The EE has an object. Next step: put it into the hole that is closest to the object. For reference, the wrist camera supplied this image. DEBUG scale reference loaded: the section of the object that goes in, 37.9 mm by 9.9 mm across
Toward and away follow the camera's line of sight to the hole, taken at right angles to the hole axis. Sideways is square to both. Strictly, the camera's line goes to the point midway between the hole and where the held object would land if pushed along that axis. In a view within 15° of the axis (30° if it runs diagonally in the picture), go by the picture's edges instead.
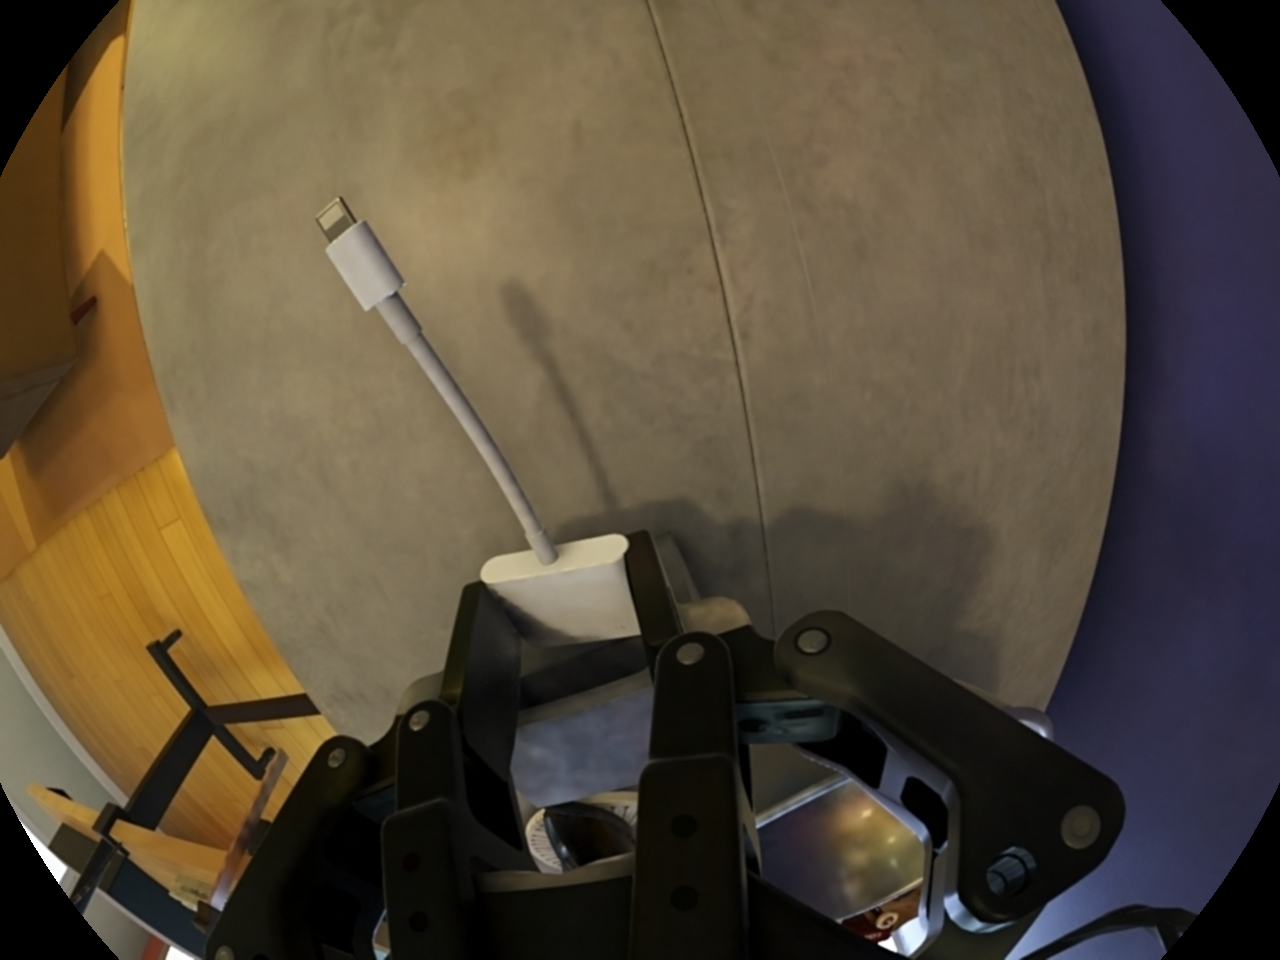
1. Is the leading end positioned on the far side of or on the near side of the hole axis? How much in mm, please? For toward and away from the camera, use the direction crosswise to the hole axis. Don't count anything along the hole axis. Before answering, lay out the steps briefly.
Leading end at (589, 630), hole at (577, 675)
Gap along the axis ≈ 4.9 mm
Pushed straight in, it lands at (597, 643)
Its miss has a component of 16.0 px to the far side
Scale that way ≈ 2.24 px/mm
Offset = 16.0 / 2.24 = 7.1 mm
So: 7.1 mm to the far side
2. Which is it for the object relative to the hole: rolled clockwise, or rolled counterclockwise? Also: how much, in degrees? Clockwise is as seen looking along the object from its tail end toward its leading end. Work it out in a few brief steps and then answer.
Across its leading end, its midline runs from (526, 638) to (659, 619)
Matched to the hole, that would run from (525, 648) to (658, 609)
So it's rolled about 11° clockwise
So: 11° clockwise
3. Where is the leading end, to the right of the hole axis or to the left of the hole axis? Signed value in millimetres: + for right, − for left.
9.2
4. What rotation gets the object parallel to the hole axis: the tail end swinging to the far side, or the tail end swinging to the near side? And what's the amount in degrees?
15° to the far side
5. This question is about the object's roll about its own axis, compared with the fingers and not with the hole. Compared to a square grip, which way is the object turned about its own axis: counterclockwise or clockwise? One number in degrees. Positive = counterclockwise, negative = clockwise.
-11
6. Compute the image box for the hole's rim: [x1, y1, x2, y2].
[508, 636, 653, 711]
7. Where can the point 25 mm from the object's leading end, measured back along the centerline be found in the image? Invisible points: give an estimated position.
(552, 568)
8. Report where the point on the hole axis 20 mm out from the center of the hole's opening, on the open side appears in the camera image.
(538, 619)
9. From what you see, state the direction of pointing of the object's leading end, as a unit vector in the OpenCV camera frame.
[0.28, 0.78, 0.57]
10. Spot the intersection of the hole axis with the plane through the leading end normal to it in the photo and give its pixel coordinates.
(568, 662)
